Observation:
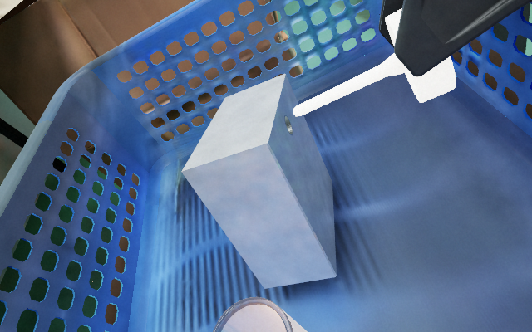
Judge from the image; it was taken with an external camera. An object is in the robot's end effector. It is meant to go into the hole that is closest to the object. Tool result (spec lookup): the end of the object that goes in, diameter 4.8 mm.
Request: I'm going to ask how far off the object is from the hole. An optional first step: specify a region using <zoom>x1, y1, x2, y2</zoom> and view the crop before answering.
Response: <zoom>240, 30, 380, 170</zoom>
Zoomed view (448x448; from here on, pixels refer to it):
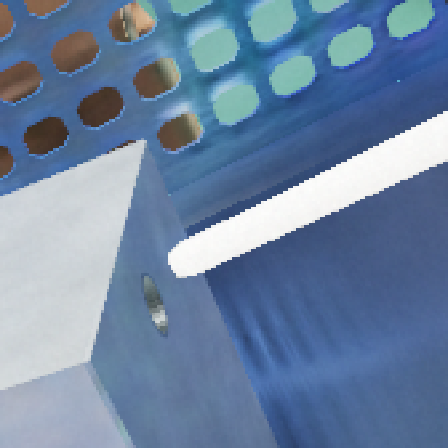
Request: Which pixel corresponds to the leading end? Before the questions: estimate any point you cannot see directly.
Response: x=174, y=265
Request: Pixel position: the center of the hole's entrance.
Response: x=155, y=304
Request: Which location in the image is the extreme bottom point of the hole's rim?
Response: x=165, y=333
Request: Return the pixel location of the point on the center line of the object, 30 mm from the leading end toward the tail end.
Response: x=394, y=160
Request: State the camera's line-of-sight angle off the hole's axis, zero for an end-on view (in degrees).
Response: 76°
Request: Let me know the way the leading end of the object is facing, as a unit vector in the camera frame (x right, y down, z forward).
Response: [-0.84, 0.36, 0.40]
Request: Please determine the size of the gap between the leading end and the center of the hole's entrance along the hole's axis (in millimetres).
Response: 5 mm
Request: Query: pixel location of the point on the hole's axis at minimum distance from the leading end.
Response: x=190, y=292
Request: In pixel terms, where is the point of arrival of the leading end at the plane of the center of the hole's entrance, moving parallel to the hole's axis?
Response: x=138, y=278
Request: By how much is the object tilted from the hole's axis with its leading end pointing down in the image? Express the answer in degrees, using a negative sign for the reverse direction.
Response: 6
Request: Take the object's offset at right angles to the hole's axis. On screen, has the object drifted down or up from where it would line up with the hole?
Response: Up
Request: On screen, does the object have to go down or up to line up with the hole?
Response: Down
